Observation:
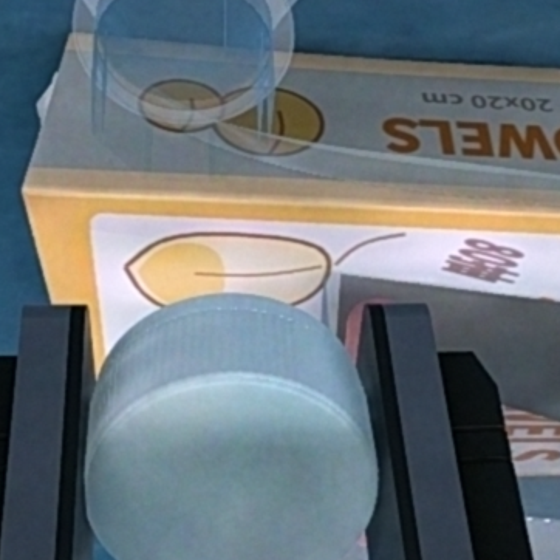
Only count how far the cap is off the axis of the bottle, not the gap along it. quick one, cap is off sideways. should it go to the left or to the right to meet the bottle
to the left

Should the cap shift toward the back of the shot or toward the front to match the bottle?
Toward the front

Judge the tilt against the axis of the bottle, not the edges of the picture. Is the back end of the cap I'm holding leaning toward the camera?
Yes.

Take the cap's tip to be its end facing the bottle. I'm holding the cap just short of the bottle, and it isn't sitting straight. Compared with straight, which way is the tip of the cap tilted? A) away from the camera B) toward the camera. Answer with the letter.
A

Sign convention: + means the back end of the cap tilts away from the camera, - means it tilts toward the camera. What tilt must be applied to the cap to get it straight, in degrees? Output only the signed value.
+14
